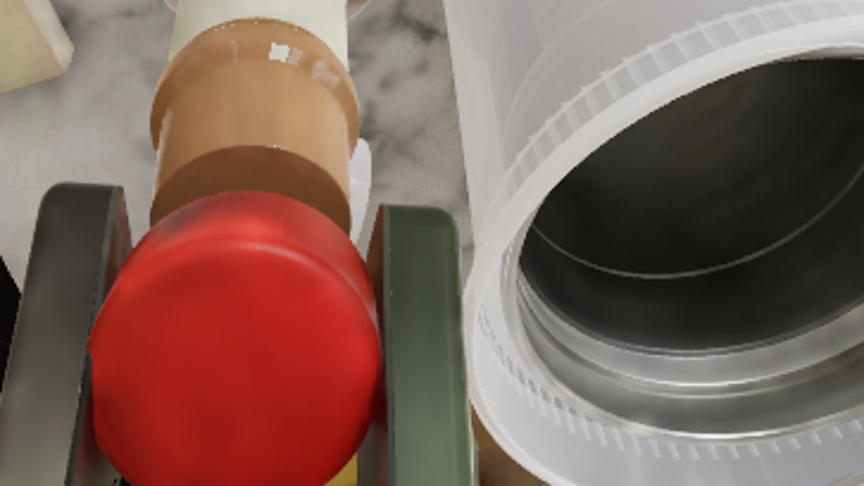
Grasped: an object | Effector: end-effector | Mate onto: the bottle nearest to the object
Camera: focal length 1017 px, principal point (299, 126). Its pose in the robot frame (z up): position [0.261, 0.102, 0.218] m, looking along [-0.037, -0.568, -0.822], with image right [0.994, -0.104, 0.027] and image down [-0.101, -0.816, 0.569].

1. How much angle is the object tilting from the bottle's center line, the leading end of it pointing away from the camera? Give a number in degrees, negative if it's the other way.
19.6
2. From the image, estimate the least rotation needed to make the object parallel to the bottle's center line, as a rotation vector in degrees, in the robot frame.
[19, -3, 0]
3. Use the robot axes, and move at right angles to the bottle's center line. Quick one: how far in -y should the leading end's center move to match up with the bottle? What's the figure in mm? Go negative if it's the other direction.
6
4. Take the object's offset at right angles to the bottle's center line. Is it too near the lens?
Yes
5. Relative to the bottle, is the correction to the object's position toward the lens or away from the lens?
Away from the lens
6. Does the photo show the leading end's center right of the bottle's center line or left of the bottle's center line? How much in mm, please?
left, 1 mm
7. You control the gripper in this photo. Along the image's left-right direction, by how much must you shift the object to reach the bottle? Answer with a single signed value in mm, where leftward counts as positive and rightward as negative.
-1 mm
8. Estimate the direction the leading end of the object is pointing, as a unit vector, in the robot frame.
[-0.04, -0.33, -0.94]
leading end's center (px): (243, 321)
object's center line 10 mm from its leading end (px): (240, 375)
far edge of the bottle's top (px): (249, 302)
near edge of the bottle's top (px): (253, 144)
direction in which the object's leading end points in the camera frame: [-0.03, -0.26, 0.97]
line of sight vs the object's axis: 25.9°
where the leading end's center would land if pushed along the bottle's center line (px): (246, 187)
